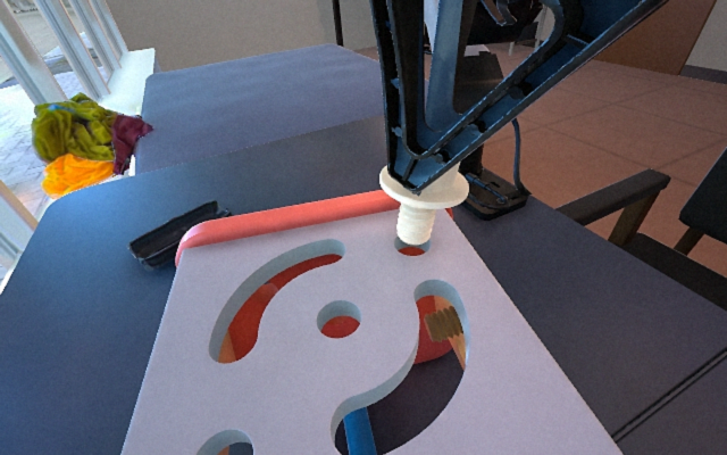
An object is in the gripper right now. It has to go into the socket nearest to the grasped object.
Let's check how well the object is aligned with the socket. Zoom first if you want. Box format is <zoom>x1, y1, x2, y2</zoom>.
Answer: <zoom>350, 180, 470, 300</zoom>
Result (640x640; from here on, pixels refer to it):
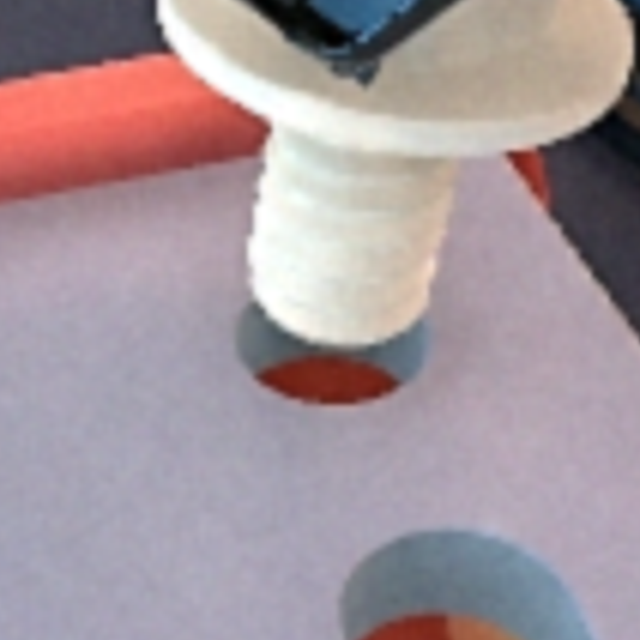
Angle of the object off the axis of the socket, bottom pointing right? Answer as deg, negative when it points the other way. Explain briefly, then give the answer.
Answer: Bottom at [331, 305]
20 mm back along its center line: [377, 88]
If it were straight, that would be at [337, 93]
The difference has a component of 39.3 px right
At about 14.15 px/mm, that's 39.3 / 14.15 = 2.8 mm
Its tail end leans asin(2.8 / 20) = 8° that way, so its bottom points left
So: -8
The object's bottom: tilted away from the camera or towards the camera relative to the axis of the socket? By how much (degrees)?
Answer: 3 deg towards
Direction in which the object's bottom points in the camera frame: [-0.07, 0.79, 0.60]
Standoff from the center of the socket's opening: 4.0 mm
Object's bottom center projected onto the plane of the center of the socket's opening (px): [330, 342]
